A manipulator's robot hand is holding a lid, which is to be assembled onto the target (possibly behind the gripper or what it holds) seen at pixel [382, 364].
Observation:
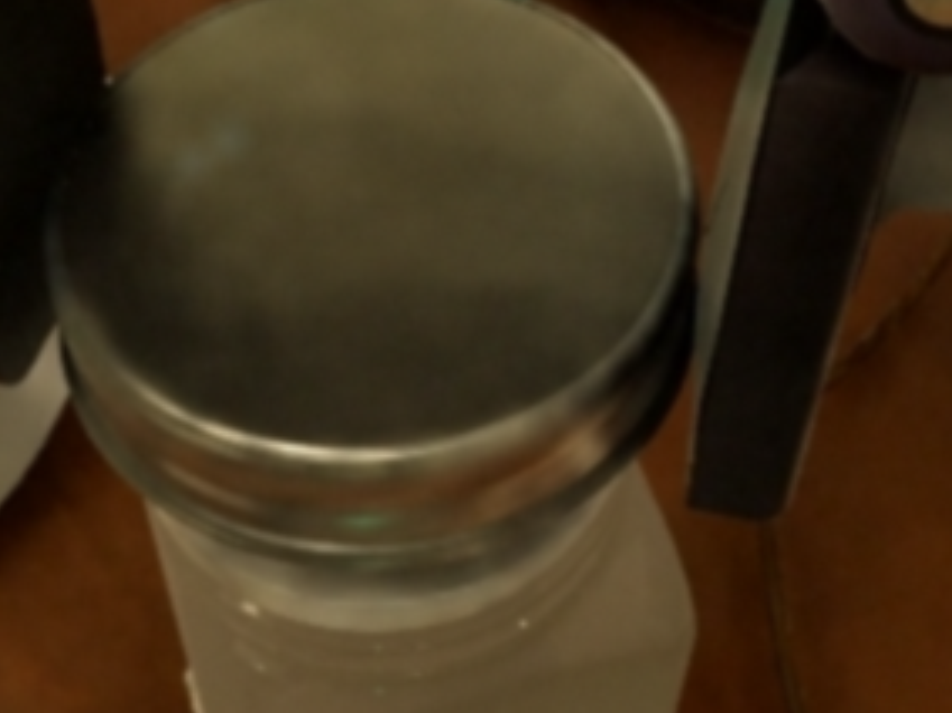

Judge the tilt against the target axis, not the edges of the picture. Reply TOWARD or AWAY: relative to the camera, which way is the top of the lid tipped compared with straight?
AWAY
